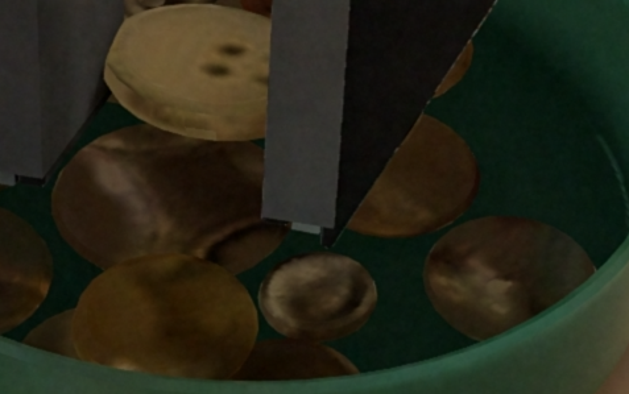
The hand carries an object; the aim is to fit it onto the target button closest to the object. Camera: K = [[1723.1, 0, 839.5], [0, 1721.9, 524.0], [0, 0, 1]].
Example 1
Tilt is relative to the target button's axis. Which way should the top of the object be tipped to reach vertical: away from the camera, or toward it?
toward

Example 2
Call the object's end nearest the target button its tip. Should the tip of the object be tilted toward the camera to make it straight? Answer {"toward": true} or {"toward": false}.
{"toward": false}

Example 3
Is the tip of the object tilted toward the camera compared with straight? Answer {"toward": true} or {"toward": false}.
{"toward": true}

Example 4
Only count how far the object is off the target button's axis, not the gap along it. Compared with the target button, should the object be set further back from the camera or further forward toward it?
Further forward

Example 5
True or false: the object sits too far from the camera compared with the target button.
True

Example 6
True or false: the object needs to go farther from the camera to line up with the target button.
False

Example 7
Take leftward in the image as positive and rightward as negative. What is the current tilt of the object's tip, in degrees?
2°

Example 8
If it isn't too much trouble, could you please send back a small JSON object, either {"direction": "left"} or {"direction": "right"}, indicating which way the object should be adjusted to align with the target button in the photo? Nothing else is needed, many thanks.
{"direction": "left"}

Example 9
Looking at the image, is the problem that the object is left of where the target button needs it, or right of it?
It's right of it.

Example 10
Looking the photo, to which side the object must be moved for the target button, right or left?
Left
